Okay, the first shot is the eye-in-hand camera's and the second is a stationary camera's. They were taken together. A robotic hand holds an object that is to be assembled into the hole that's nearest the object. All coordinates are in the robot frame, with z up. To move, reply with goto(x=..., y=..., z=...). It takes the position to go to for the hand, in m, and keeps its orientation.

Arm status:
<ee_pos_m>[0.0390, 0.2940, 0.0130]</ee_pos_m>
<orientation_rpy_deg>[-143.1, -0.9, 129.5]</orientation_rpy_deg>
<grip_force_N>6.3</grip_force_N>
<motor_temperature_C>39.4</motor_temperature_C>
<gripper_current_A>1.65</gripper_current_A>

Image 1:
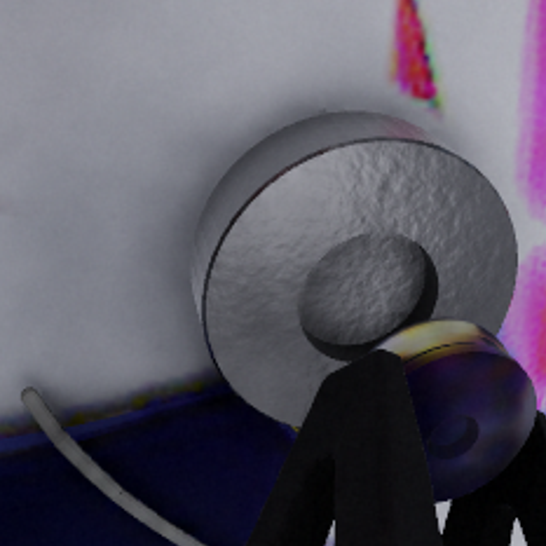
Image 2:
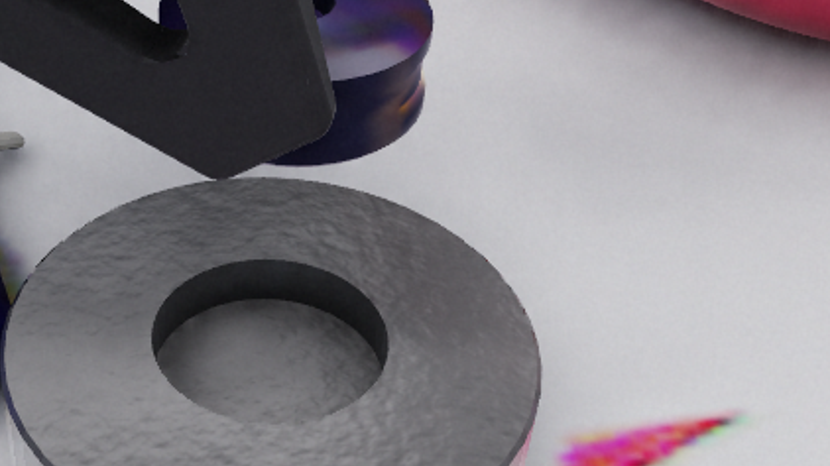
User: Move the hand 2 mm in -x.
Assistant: goto(x=0.0370, y=0.2940, z=0.0130)
